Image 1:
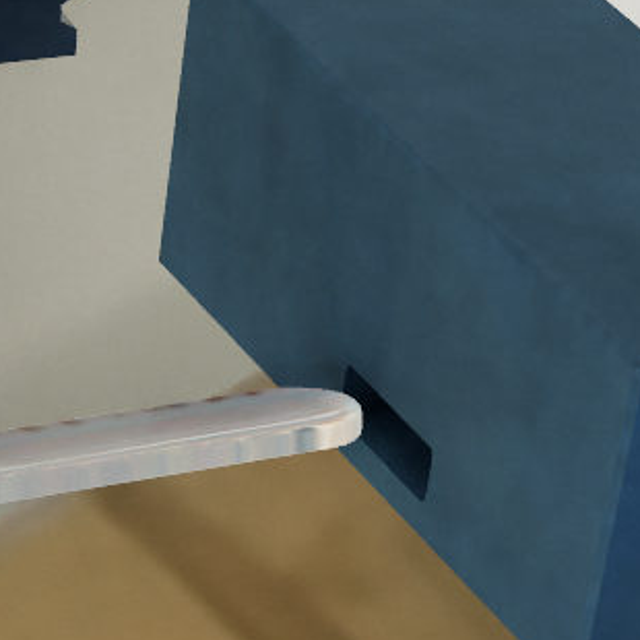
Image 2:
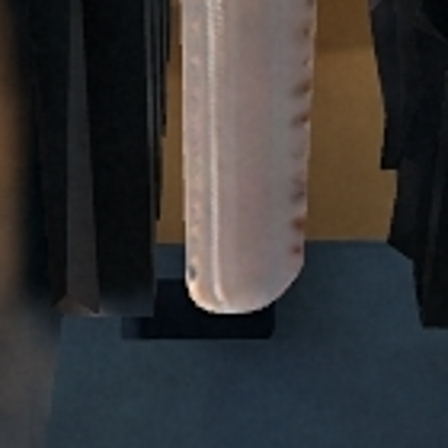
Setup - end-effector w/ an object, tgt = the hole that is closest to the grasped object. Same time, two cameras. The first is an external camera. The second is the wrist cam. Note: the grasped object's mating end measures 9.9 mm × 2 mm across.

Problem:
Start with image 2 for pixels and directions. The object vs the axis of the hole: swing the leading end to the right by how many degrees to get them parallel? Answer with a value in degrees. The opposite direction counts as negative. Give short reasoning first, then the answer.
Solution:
Leading end at (240, 304)
30 mm back along its center line: (244, 51)
If it were straight, that would be at (193, 54)
The difference has a component of 50.2 px to the right
At about 13.3 px/mm, that's 50.2 / 13.3 = 3.8 mm
Its rear end leans asin(3.8 / 30) = 7° that way, so its leading end points to the left
Answer: 7
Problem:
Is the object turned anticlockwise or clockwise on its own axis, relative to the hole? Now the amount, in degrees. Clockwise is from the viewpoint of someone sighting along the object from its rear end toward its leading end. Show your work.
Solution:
Across its leading end, its midline runs from (201, 310) to (278, 297)
Matched to the hole, that would run from (200, 301) to (279, 306)
So it's rolled about 14° anticlockwise
Answer: anticlockwise, 14 degrees
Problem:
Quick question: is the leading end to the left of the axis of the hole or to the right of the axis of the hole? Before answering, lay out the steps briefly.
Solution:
Leading end at (240, 304), hole at (197, 308)
Gap along the axis ≈ 0.3 mm
Pushed straight in, it lands at (240, 306)
Its miss has a component of 42.2 px to the right
Scale that way ≈ 11.67 px/mm
Offset = 42.2 / 11.67 = 3.6 mm
Answer: right
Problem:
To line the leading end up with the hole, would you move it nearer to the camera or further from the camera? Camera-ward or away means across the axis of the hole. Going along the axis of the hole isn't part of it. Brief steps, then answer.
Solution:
Image 2: leading end at (240, 304), hole at (197, 308)
Image 1: leading end at (357, 410), hole at (385, 433)
Let g be the gap along the axis, d the offset away from image 2's camera, and s the offset to the right in image 2
s ≈ 3.6 mm
In image 2 it looks -0.5 mm out along the axis: 0.56 g + 0.83 d - 0.02 s = -0.5
In image 1 it looks 1.7 mm out along the axis: 0.87 g + 0.22 d + 0.44 s = 1.7
Solving: g = 0.3 mm, d = -0.7 mm
Answer: further
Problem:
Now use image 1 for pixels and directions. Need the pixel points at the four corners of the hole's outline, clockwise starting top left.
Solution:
(347, 362), (433, 450), (424, 505), (338, 416)
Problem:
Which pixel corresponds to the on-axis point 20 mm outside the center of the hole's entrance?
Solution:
(167, 487)
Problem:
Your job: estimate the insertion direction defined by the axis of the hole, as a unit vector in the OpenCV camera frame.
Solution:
[0.77, -0.20, 0.60]
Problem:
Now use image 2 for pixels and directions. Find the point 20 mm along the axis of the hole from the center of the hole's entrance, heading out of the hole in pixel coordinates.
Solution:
(164, 151)
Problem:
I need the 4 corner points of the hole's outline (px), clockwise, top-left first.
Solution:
(126, 279), (275, 277), (273, 338), (118, 340)
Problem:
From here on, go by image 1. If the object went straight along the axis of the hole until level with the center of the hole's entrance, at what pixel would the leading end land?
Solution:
(361, 409)
